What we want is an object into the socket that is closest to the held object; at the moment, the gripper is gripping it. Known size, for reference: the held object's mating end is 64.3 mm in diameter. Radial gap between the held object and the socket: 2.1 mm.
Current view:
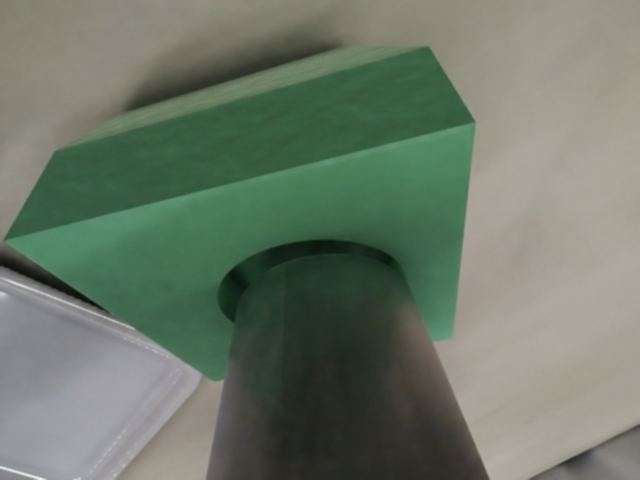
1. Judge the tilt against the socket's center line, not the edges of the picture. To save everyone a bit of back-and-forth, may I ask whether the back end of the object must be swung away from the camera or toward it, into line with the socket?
Away
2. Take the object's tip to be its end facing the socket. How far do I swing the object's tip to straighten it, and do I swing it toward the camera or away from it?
4°, toward the camera
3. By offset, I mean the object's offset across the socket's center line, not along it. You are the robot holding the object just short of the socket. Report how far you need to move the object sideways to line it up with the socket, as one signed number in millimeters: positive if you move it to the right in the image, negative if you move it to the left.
-3.7 mm
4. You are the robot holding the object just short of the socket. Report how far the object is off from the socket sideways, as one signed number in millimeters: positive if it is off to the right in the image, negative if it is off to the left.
+3.7 mm
